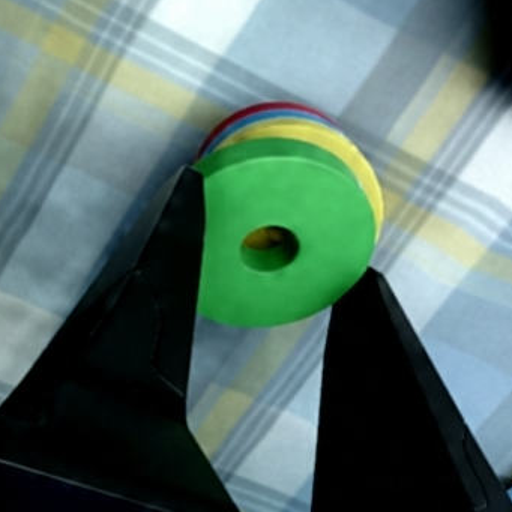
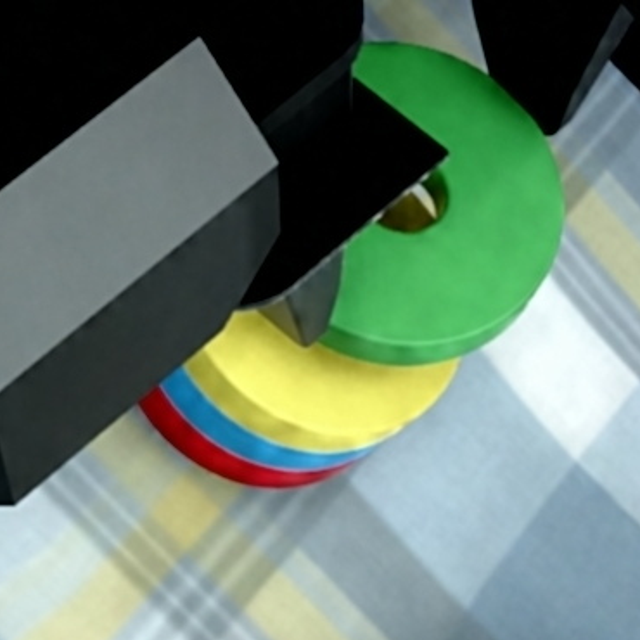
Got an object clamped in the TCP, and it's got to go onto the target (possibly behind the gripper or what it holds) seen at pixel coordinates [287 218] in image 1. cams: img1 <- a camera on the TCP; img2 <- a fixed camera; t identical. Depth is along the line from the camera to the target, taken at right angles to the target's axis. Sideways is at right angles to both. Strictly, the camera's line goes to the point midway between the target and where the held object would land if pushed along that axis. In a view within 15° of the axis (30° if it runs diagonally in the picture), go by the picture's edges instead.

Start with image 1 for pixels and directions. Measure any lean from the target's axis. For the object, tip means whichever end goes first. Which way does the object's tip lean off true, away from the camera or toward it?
Toward

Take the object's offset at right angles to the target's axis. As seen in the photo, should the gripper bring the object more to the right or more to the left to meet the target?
It should bring it more to the right.

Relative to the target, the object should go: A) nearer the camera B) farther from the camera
B
